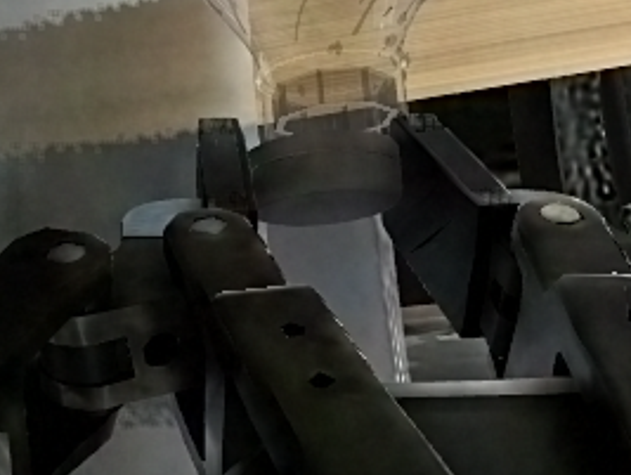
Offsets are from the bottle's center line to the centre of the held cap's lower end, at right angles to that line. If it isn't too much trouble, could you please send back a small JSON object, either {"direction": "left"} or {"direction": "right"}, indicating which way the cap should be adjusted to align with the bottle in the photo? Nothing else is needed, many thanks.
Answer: {"direction": "right"}
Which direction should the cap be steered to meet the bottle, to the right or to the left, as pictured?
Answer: It should be steered to the right.
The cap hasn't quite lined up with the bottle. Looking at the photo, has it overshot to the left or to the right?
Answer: It has overshot to the left.
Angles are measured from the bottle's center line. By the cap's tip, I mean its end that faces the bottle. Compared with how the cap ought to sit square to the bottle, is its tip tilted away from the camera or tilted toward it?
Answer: Away from the camera
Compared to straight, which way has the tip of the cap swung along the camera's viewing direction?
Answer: Away from the camera
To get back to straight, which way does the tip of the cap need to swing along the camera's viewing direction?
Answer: Toward the camera
